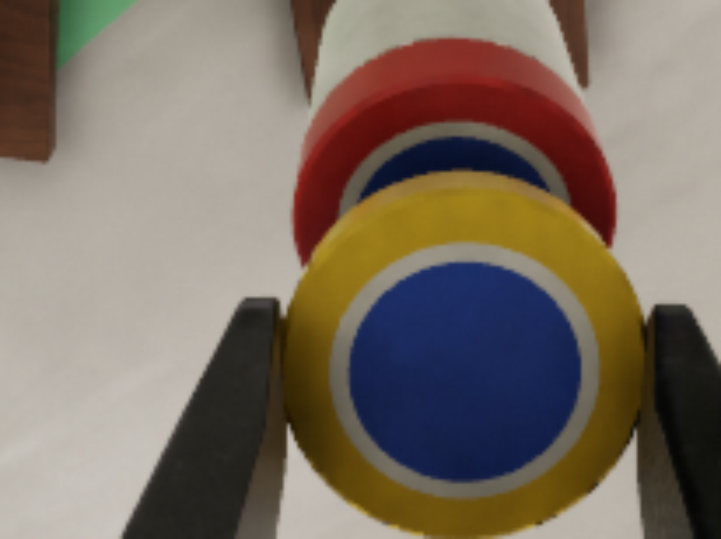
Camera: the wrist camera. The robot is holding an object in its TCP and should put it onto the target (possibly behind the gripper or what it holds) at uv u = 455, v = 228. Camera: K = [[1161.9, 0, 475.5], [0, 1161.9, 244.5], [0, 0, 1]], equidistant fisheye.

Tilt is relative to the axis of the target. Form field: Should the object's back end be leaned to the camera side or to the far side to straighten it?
The back end should be leaned 19° to the far side.
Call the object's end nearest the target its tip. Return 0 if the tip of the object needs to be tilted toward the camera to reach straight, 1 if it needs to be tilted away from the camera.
0
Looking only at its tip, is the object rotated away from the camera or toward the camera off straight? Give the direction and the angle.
Away from the camera, 19°
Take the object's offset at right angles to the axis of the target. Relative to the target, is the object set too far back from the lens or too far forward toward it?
Too far back from the lens, 7.7 mm.
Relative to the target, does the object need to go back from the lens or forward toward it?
Forward toward the lens, 7.7 mm.
